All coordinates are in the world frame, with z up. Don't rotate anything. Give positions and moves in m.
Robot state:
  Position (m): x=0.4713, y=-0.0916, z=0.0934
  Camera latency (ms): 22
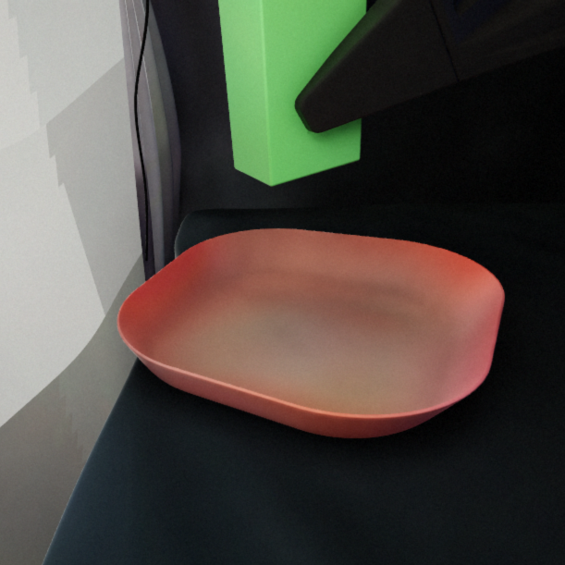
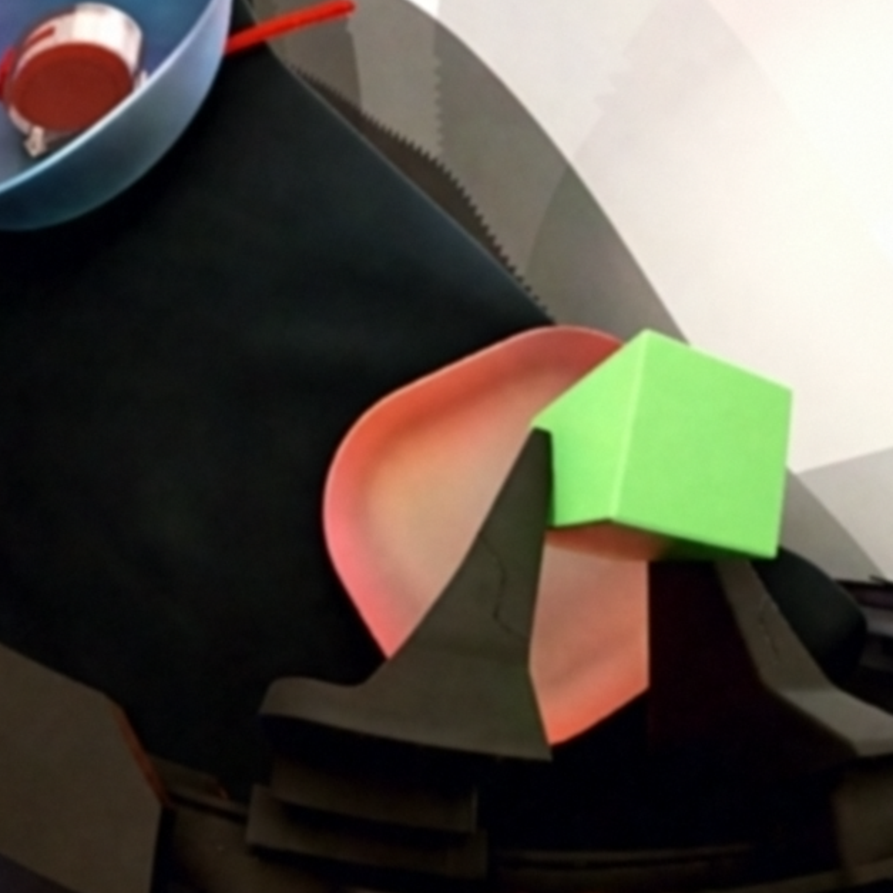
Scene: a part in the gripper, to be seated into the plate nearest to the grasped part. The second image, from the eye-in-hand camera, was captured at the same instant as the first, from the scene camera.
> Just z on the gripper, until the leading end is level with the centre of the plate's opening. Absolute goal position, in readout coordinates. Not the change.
x=0.4713, y=-0.0916, z=0.0379
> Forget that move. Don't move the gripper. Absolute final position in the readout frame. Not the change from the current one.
x=0.4713, y=-0.0916, z=0.0934
